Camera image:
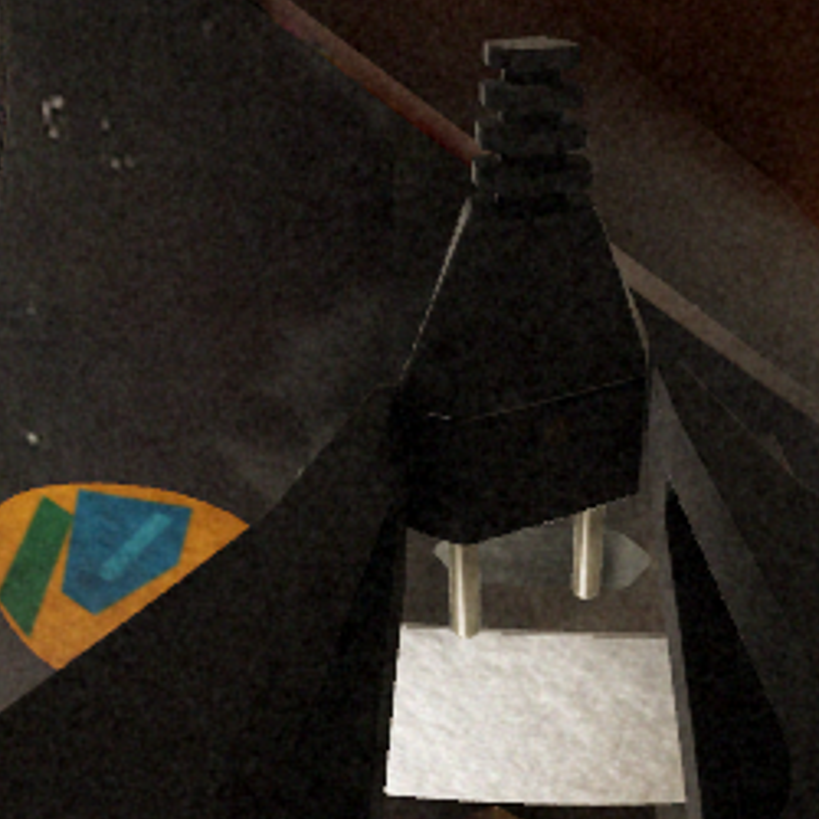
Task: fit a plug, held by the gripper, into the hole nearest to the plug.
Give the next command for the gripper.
Tilt the plug's tail end 4 degrees right, pivoting on its leading end. Move the plug 1.4 mm right and 18.2 mm farther from the camera. Then slide it straight in.
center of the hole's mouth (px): (543, 556)
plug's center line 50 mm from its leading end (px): (530, 298)
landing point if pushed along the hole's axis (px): (525, 632)
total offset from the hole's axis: 18.2 mm
